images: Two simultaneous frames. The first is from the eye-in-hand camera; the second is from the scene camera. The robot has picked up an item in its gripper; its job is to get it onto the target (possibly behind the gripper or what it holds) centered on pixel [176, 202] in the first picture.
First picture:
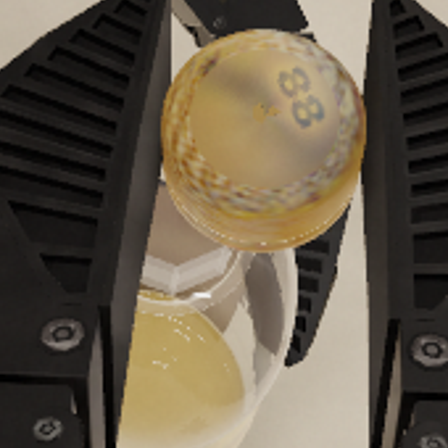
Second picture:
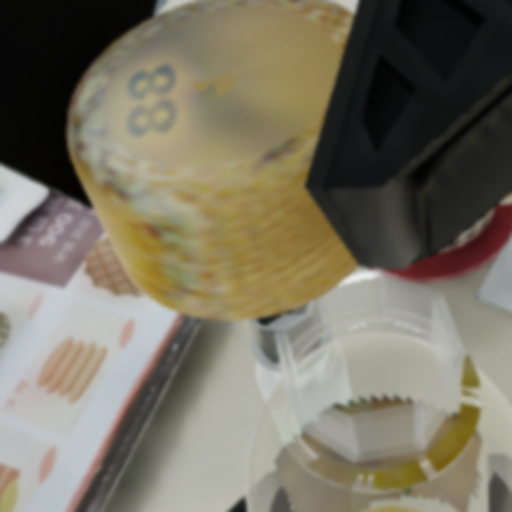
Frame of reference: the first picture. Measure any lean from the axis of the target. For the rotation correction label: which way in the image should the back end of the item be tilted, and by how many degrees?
Right, 4.9°
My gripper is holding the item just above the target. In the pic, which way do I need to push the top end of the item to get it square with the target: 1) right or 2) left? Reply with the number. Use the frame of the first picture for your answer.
1
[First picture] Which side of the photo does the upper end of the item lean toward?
The left.
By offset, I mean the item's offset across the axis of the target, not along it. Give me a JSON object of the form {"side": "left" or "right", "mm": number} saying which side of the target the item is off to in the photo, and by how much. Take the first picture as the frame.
{"side": "right", "mm": 11.8}
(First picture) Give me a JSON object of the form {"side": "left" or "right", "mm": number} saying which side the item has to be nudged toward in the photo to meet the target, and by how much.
{"side": "left", "mm": 11.8}
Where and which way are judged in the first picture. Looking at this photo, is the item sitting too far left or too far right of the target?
It's sitting too far right.
